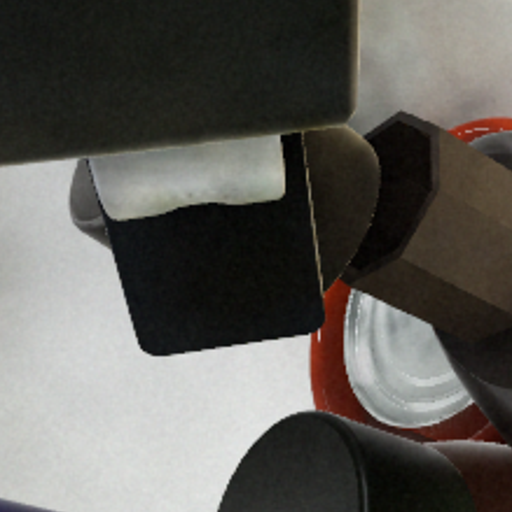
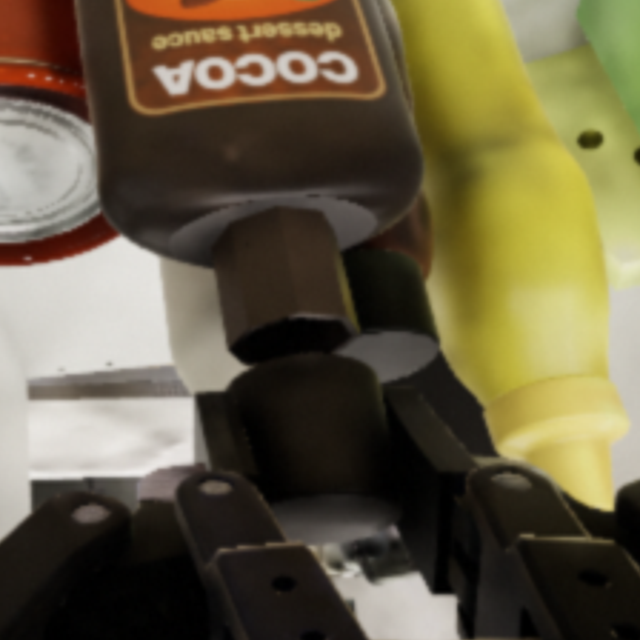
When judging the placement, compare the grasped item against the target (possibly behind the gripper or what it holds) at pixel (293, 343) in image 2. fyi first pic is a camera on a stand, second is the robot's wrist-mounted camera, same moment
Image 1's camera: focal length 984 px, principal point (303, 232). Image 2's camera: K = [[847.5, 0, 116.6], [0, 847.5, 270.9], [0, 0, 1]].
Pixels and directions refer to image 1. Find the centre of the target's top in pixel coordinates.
(374, 195)
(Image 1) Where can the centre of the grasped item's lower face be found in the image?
(296, 231)
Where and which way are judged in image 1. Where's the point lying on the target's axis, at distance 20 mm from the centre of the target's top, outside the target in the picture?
(252, 130)
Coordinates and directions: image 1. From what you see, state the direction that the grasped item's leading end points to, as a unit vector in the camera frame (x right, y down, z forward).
[0.72, 0.49, 0.50]
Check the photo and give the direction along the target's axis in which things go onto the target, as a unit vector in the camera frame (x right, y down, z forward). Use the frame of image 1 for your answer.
[0.78, 0.38, 0.51]
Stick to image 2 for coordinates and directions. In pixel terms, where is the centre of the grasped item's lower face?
(300, 390)
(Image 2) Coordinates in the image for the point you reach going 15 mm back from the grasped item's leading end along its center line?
(310, 462)
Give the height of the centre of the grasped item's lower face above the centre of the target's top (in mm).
6
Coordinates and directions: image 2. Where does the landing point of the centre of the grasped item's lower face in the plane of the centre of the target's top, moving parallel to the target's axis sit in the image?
(294, 361)
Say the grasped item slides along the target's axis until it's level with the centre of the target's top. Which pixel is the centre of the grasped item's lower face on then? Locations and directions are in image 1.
(331, 248)
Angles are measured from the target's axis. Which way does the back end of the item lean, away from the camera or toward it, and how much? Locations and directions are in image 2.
Toward the camera, 7 degrees.
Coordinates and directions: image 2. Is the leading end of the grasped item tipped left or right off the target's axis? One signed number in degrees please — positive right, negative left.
3
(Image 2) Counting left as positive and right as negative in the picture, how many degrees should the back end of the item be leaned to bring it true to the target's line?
-3°
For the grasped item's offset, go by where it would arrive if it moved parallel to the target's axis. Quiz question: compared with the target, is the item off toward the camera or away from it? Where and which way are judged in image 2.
Away from it
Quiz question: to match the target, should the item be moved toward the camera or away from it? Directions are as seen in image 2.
Toward it
